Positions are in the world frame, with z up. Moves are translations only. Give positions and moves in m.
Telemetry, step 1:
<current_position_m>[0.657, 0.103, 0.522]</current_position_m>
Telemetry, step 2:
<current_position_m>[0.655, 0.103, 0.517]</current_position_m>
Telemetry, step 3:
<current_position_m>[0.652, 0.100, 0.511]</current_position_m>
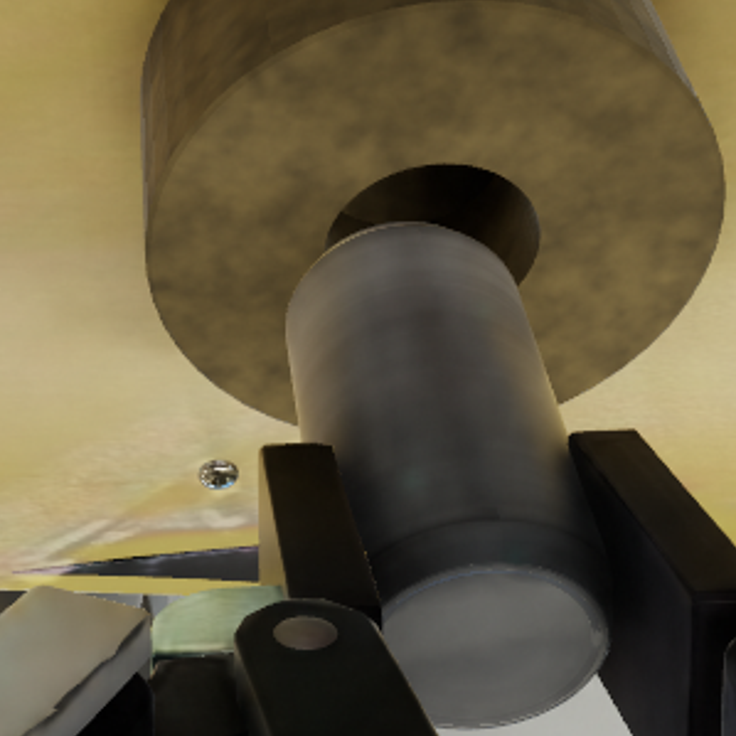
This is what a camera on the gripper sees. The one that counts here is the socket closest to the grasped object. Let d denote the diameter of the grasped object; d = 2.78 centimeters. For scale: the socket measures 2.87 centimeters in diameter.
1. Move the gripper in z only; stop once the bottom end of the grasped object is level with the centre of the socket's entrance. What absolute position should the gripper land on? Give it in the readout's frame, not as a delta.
[0.652, 0.100, 0.491]
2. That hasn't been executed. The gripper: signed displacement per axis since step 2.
[-0.003, -0.003, -0.006]
